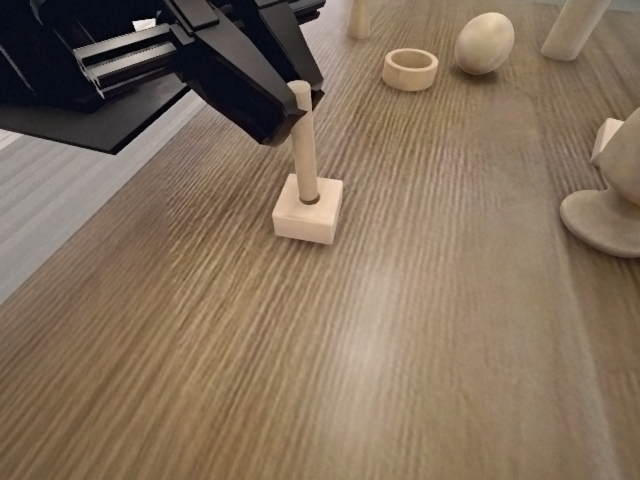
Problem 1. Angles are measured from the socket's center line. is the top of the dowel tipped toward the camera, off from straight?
no
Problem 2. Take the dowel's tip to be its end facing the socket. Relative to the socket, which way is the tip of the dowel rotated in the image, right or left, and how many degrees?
Right, 2 degrees
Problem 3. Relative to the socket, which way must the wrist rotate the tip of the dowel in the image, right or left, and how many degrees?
Left, 2 degrees
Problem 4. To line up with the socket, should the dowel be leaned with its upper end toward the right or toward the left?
Its upper end should be leaned toward the right.
